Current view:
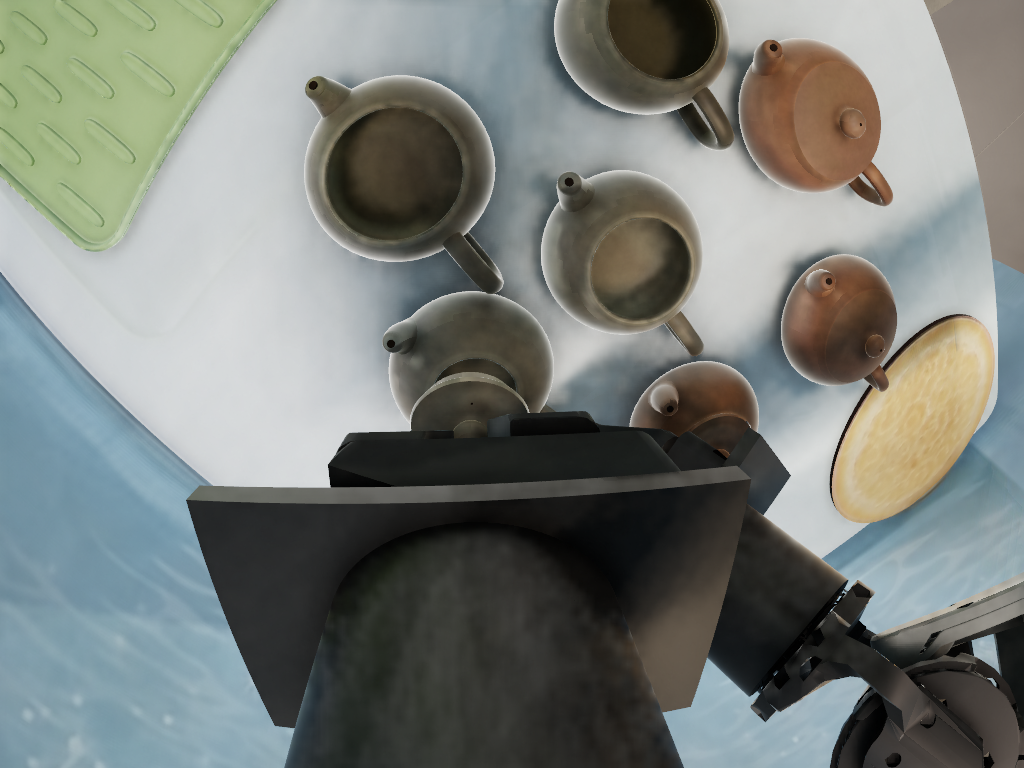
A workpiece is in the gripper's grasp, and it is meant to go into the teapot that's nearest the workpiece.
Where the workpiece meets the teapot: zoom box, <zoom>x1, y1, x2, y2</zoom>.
<zoom>340, 210, 640, 510</zoom>
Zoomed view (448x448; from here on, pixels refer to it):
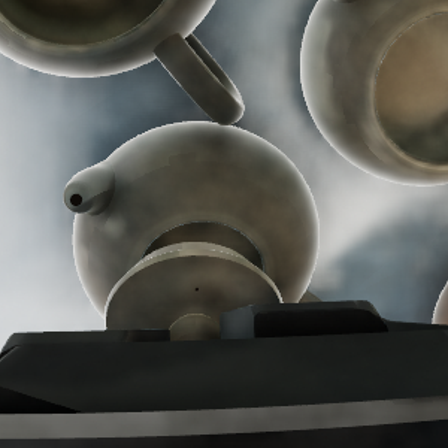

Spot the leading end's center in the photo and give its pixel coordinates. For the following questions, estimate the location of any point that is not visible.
(193, 295)

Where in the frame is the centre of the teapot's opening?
(201, 280)

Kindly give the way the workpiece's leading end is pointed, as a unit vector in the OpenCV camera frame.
[-0.09, -0.63, 0.77]

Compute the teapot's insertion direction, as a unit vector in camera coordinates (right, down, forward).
[-0.11, -0.49, 0.86]

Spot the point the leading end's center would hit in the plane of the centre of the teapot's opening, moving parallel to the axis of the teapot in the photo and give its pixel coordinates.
(188, 235)

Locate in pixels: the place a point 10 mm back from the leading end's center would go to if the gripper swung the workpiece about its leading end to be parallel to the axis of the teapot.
(195, 317)

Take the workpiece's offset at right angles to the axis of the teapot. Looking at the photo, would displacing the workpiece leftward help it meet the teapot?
No

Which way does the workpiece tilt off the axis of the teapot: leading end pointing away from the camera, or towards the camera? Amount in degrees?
9.8 deg towards

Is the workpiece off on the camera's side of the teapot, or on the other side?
the camera's side

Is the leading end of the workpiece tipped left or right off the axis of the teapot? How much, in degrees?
1.5 deg right

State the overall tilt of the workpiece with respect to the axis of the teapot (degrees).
9.9
